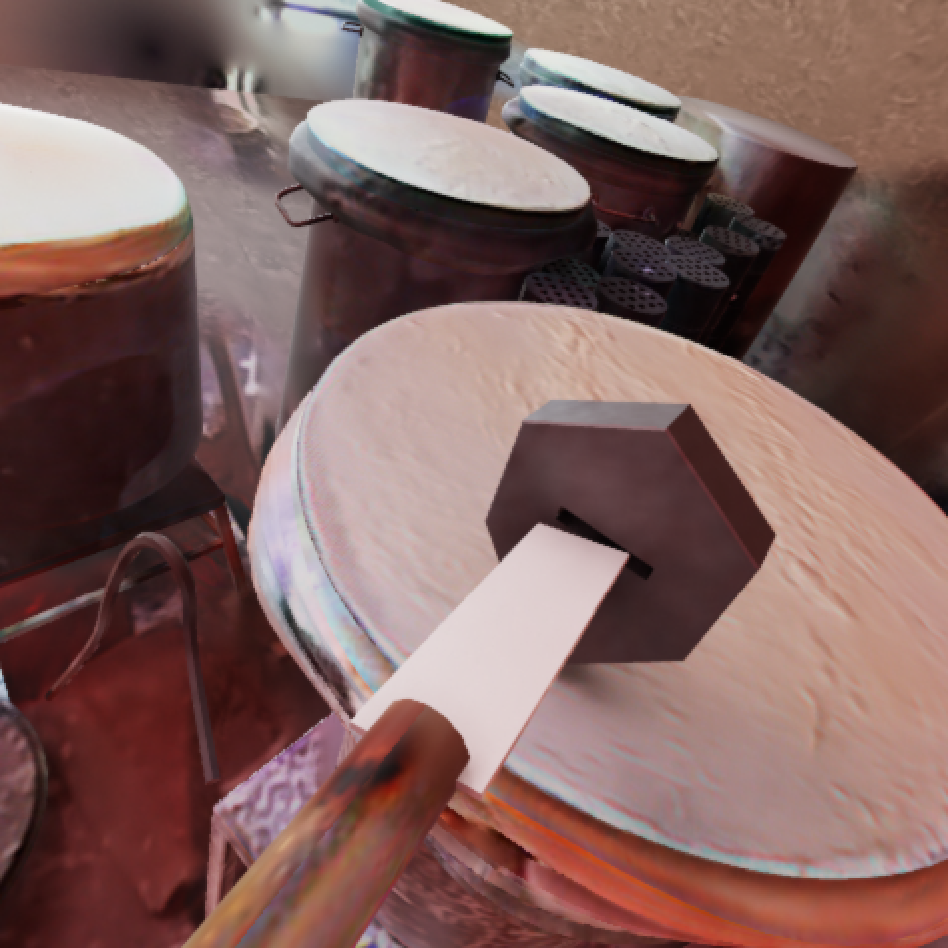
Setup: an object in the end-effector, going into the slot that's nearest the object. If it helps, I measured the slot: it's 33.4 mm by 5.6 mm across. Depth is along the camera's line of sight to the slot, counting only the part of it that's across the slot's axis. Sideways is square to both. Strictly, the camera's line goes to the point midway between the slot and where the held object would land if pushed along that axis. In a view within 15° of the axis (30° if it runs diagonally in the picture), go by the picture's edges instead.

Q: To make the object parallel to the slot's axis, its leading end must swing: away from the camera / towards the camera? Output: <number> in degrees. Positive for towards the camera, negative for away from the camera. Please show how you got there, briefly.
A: Leading end at (581,540)
50 mm back along its center line: (512,632)
If it were straight, that would be at (492,637)
The difference has a component of 15.4 px towards the camera
At about 2.48 px/mm, that's 15.4 / 2.48 = 6.2 mm
Its rear end leans asin(6.2 / 50) = 7° that way, so its leading end points away from the camera
Answer: +7
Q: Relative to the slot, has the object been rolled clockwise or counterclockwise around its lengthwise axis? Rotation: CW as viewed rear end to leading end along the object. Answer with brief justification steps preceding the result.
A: Across its leading end, its midline runs from (537,525) to (629,556)
Matched to the slot, that would run from (540,514) to (625,566)
So it's rolled about 15° counterclockwise
Answer: counterclockwise
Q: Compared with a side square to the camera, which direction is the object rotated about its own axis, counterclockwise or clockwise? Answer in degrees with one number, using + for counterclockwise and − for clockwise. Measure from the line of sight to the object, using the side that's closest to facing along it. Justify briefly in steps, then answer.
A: Across its leading end, its midline runs from (537,525) to (629,556)
Square to the camera, that would run from (542,510) to (622,570)
So it's rolled about 22° counterclockwise
Answer: +22
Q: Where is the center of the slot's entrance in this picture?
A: (602,542)
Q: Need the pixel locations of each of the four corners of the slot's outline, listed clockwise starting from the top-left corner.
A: (560,505), (654,568), (646,580), (554,518)
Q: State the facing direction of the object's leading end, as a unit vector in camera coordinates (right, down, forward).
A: [0.49, -0.36, 0.79]
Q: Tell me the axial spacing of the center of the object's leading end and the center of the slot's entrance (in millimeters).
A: 3.1 mm
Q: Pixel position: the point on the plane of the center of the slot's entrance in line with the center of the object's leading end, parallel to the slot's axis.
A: (586,535)
